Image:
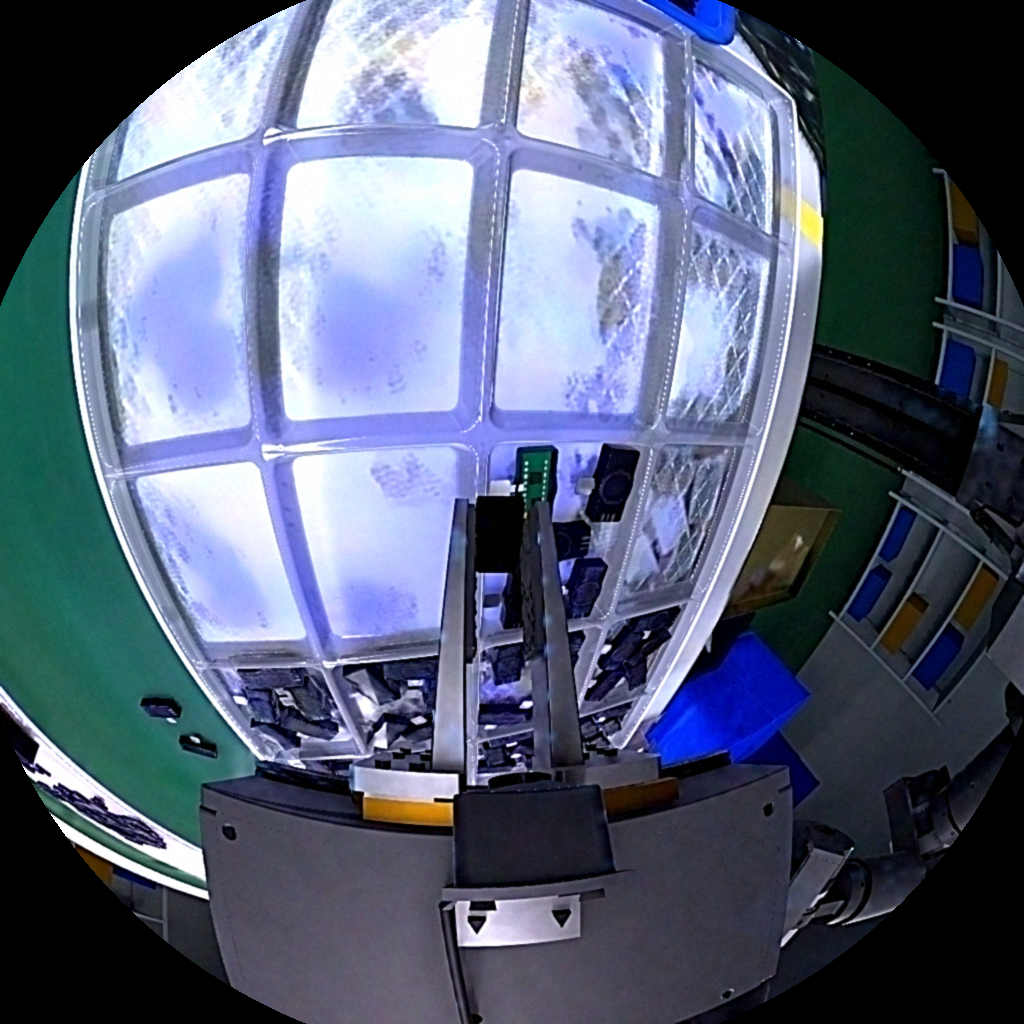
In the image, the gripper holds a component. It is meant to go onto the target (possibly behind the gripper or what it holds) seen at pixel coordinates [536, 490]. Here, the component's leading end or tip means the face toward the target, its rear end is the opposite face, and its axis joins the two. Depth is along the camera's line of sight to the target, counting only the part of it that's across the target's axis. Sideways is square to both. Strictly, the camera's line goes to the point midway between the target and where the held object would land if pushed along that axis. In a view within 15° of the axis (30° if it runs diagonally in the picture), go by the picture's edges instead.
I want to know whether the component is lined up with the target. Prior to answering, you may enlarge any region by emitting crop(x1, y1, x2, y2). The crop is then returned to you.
crop(400, 400, 630, 630)
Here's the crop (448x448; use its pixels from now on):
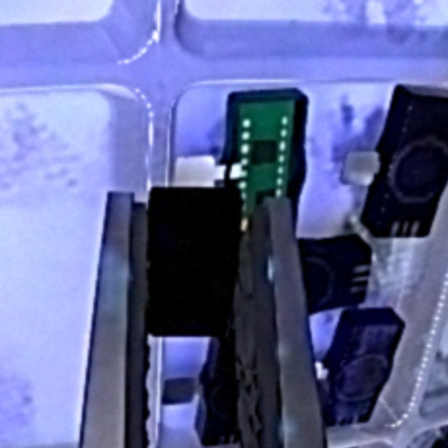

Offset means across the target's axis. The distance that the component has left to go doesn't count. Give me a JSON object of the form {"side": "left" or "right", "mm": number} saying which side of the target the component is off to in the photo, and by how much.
{"side": "left", "mm": 20}

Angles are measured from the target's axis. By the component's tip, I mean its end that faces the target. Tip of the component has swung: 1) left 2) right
2

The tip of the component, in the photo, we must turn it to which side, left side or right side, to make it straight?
left

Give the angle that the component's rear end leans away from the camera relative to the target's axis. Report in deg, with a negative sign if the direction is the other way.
2

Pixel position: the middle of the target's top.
(266, 176)

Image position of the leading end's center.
(191, 263)

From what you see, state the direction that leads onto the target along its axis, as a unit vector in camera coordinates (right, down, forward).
[-0.29, -0.48, 0.83]

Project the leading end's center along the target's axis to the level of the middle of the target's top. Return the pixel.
(168, 216)
